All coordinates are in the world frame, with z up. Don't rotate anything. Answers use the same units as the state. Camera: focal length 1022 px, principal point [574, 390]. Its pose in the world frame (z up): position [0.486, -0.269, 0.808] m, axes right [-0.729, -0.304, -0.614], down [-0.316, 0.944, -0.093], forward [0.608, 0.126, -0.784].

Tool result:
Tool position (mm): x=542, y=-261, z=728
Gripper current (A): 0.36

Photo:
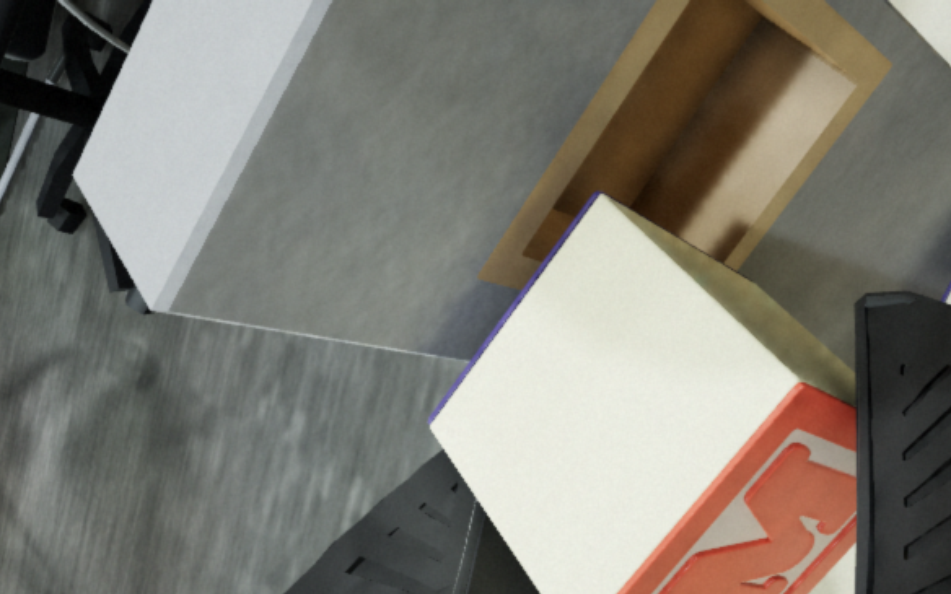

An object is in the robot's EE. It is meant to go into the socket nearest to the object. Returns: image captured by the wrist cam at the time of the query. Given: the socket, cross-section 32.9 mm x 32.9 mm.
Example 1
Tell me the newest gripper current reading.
0.36 A

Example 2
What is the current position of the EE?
x=542, y=-261, z=728

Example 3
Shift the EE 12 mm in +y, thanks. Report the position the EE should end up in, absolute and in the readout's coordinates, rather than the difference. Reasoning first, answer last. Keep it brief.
Now at x=542, y=-261, z=728
Move by x=0, y=12, z=0
x: 542 + 0 = 542
y: -261 + 12 = -249
z: 728 + 0 = 728
So: x=542, y=-249, z=728
